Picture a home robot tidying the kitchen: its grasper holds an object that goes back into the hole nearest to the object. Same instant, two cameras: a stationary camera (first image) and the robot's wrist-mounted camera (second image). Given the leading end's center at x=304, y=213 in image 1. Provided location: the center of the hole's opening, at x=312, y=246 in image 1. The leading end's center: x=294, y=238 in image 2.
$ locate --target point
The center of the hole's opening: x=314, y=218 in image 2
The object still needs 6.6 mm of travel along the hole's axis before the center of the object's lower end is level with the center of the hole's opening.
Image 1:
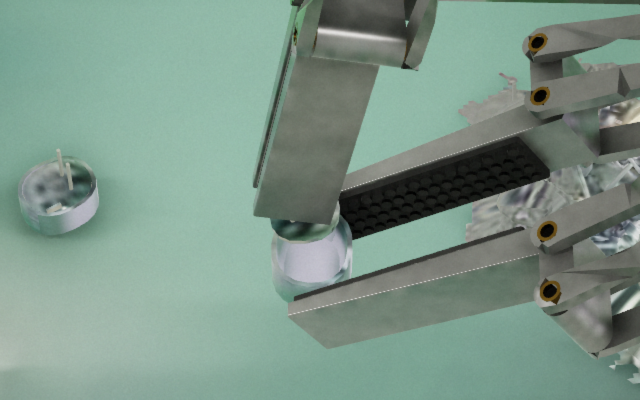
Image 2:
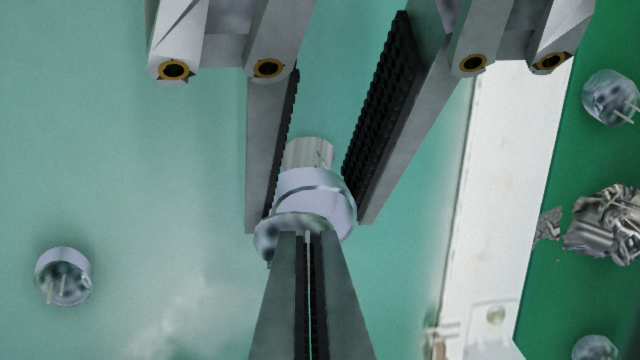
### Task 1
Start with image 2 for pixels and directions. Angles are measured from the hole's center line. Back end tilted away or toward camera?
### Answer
away

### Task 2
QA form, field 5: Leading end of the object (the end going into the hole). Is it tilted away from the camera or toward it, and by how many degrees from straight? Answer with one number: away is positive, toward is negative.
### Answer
-4°
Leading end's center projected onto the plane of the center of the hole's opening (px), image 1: x=304, y=225
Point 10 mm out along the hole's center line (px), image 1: x=312, y=227

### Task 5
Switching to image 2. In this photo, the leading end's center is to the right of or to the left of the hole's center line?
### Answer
Left

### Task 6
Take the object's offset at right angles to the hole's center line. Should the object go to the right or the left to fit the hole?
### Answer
It should go to the right.
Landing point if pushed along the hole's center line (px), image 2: x=290, y=226
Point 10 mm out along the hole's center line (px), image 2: x=321, y=236

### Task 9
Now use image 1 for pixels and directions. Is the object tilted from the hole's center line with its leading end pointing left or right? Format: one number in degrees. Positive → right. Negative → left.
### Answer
8

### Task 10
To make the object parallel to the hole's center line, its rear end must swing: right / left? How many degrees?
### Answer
8° right
